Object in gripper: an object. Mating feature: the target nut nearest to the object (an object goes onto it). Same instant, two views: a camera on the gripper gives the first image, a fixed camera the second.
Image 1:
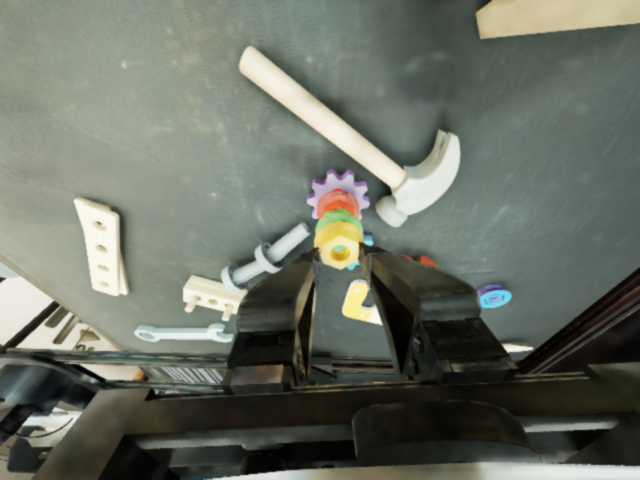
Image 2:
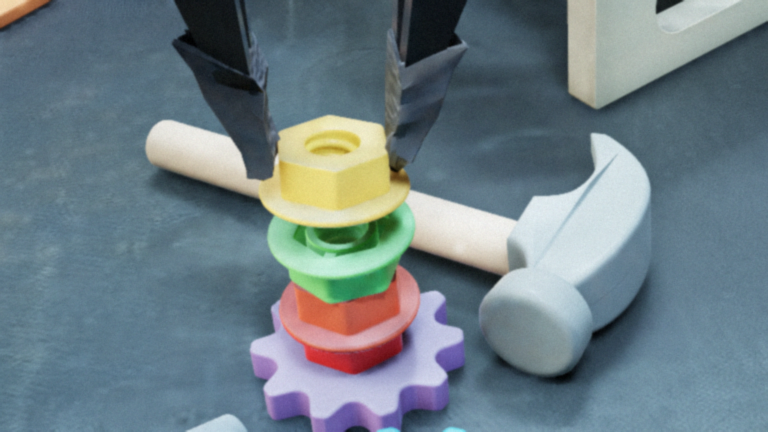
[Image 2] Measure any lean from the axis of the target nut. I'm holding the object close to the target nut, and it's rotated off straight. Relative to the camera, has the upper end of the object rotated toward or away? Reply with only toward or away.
away
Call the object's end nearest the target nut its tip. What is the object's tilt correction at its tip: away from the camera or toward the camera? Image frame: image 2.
The tip needs 8° away from the camera.
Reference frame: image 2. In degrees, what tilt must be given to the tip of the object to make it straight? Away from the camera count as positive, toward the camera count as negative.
+8°
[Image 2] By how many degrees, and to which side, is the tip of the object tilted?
4° to the left
